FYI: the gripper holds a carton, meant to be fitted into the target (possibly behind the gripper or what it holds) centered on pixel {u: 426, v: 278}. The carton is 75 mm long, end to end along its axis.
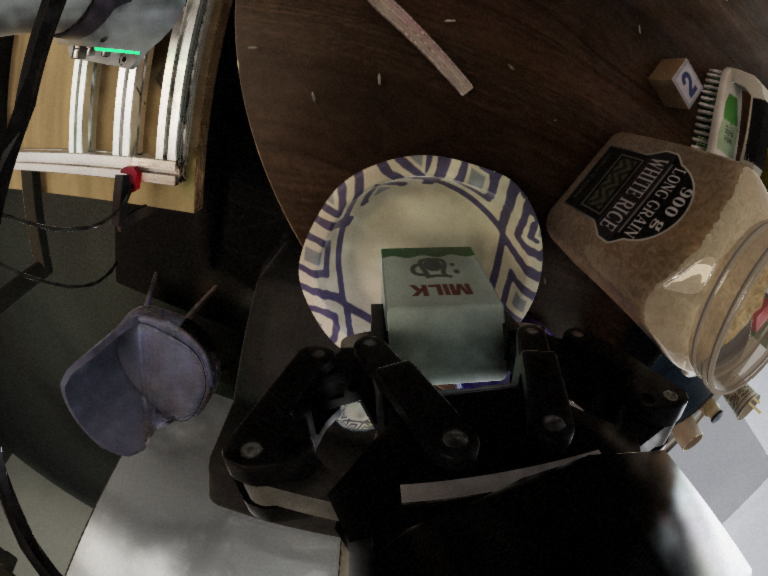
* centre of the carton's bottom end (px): (423, 284)
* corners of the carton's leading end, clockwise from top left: (380, 247), (470, 245), (460, 315), (381, 318)
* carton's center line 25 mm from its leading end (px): (430, 310)
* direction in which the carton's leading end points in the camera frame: [-0.05, -0.56, 0.82]
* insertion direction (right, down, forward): [-0.01, -0.48, 0.88]
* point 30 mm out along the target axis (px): (433, 304)
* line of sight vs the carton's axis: 35°
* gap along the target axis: 4.6 mm
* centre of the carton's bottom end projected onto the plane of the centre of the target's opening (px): (422, 280)
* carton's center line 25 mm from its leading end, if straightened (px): (428, 306)
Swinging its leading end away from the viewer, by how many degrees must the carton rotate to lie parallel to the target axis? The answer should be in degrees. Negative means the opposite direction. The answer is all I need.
6
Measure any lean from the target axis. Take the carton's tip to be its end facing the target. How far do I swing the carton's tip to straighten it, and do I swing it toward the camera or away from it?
6°, away from the camera
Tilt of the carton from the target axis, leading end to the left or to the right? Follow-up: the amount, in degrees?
0°
